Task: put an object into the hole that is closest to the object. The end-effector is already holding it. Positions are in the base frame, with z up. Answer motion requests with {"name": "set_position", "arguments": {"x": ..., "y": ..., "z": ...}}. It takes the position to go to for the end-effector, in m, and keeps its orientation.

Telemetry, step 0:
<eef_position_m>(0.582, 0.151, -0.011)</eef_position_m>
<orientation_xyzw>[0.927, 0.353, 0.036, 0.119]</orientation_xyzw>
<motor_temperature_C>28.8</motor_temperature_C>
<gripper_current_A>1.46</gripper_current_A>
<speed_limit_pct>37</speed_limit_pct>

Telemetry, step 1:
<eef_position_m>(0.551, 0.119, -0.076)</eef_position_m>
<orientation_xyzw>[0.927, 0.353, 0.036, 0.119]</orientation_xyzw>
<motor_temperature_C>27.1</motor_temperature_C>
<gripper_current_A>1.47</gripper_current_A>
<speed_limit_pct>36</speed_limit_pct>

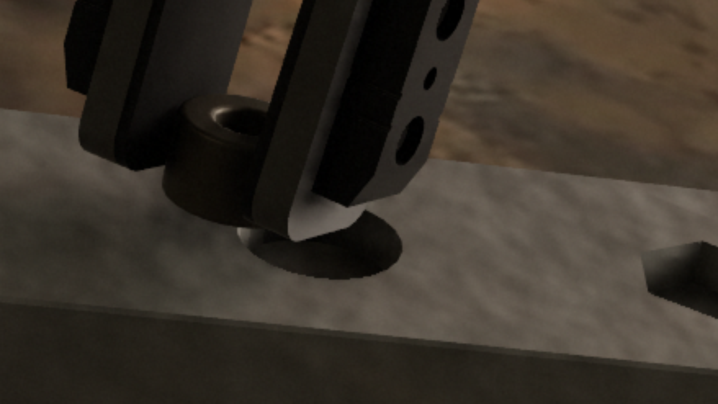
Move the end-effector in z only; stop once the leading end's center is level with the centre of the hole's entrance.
{"name": "set_position", "arguments": {"x": 0.551, "y": 0.119, "z": -0.080}}

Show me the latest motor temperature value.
27.1 C

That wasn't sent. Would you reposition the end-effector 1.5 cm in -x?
{"name": "set_position", "arguments": {"x": 0.536, "y": 0.119, "z": -0.076}}

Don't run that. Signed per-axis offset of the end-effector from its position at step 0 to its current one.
(-0.031, -0.032, -0.065)
